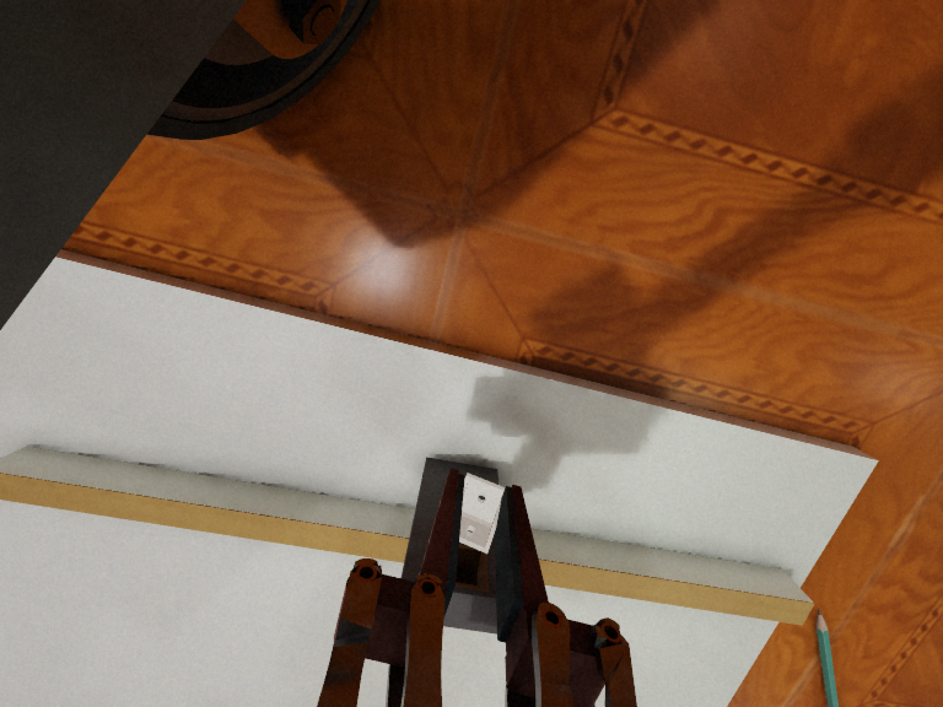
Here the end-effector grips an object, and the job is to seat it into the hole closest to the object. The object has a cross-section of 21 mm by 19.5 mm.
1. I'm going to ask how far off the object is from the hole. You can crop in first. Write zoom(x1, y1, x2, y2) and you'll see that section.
zoom(390, 460, 540, 610)
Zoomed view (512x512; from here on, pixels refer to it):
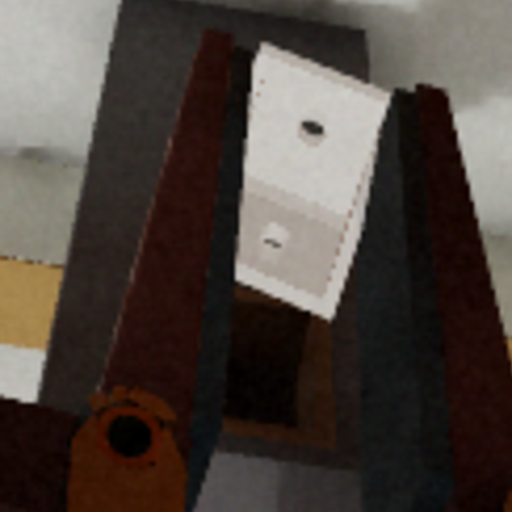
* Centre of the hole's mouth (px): (235, 355)
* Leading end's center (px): (273, 239)
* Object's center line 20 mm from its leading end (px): (314, 121)
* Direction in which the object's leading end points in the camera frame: [-0.27, 0.92, 0.29]
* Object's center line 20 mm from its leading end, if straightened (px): (301, 117)
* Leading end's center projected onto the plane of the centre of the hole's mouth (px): (246, 360)

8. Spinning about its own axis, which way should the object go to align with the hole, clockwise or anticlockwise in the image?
It should go anticlockwise.

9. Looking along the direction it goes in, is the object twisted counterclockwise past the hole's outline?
No.

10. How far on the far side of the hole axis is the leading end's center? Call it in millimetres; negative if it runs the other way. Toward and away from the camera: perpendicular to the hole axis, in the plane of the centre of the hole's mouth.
0

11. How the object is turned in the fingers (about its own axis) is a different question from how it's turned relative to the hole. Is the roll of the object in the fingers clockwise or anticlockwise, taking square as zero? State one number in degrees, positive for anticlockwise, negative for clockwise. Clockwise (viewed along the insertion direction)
-12

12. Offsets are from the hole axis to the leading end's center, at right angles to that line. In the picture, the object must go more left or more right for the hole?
More left

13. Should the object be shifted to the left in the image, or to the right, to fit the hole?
It should be shifted to the left.
